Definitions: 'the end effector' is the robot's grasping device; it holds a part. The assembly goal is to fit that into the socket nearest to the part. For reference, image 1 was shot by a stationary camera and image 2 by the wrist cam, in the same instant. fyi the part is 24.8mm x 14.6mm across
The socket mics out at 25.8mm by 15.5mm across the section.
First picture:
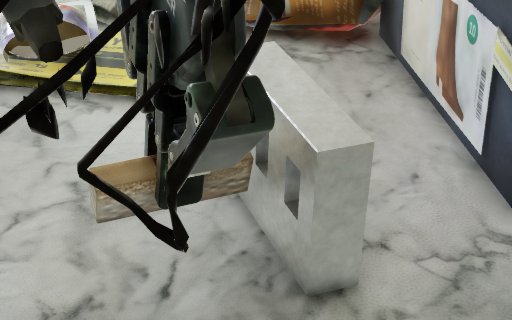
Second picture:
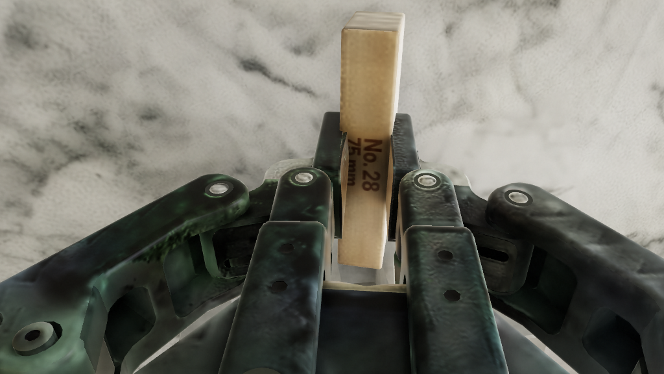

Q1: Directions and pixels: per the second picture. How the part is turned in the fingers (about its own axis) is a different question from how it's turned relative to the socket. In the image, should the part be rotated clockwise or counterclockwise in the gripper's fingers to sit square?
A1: counterclockwise

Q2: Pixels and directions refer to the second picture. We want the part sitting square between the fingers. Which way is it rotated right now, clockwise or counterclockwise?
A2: Right now it's rotated clockwise, by 7°.

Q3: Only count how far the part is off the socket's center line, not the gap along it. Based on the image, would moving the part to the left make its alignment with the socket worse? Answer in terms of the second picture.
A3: Yes

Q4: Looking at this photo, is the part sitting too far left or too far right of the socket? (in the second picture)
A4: It's sitting too far left.

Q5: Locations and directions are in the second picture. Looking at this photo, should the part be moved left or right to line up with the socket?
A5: It should be moved right.

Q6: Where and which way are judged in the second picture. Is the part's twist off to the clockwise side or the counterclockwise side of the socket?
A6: clockwise

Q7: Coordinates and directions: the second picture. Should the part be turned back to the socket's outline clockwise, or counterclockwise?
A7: counterclockwise

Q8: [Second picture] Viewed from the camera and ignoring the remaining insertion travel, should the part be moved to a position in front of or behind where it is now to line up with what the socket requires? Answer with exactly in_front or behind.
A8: in_front
